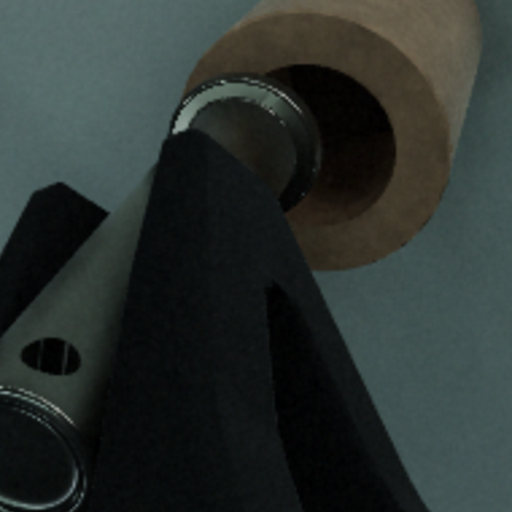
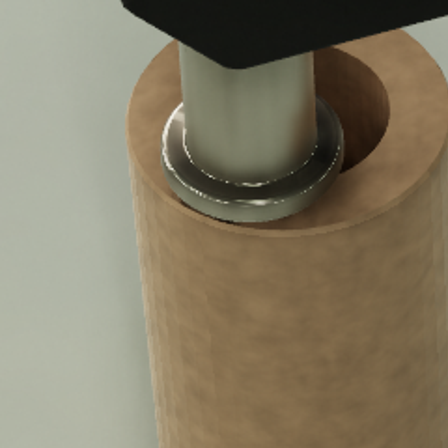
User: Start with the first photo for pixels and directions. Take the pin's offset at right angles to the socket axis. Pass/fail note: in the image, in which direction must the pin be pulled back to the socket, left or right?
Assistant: Right
